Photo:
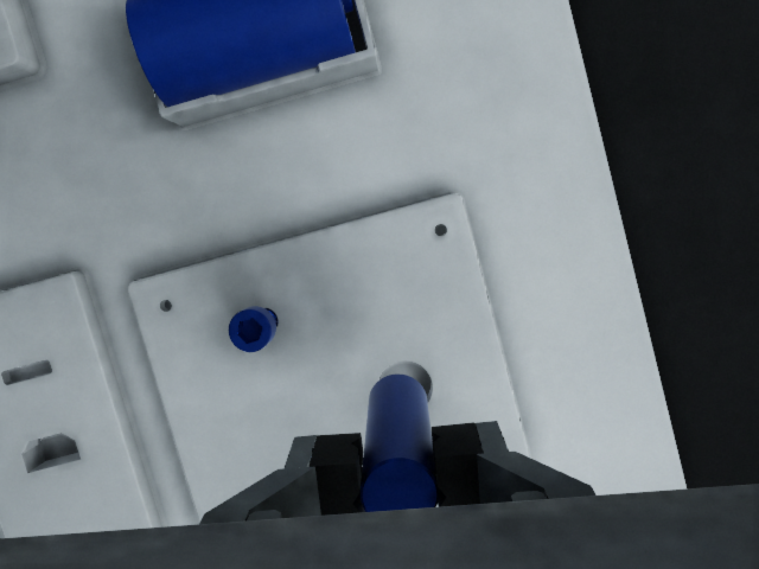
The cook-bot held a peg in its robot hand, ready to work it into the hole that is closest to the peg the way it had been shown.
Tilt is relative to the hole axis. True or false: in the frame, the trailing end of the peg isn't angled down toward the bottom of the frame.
False

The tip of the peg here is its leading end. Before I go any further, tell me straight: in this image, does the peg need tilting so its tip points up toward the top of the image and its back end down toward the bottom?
No

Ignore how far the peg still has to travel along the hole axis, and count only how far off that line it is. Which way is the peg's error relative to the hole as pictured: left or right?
Left

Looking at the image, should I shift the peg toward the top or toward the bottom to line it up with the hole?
Shift it toward the bottom of the image.

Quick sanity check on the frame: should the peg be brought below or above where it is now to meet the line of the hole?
Below

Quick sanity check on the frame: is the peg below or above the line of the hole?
Above
